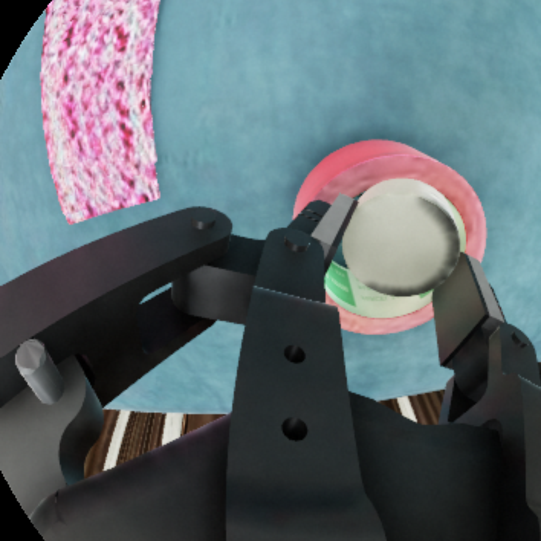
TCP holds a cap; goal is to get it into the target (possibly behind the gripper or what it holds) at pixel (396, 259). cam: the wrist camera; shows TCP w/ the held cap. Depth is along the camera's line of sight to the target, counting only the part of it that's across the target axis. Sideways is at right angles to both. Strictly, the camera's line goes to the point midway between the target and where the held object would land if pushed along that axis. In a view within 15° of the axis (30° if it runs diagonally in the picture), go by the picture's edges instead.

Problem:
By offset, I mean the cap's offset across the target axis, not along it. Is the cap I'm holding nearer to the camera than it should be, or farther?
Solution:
It's nearer than it should be.

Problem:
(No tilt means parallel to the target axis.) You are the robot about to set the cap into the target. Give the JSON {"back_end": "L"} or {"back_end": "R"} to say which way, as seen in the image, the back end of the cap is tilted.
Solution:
{"back_end": "L"}

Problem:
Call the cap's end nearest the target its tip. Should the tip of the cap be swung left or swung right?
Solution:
It should be swung left.

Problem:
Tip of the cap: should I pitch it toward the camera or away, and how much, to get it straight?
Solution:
Toward, 9°

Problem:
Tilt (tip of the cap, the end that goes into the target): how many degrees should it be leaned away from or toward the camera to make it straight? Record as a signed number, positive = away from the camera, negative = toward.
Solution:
-9°

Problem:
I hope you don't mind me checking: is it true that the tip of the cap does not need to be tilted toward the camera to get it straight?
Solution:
No
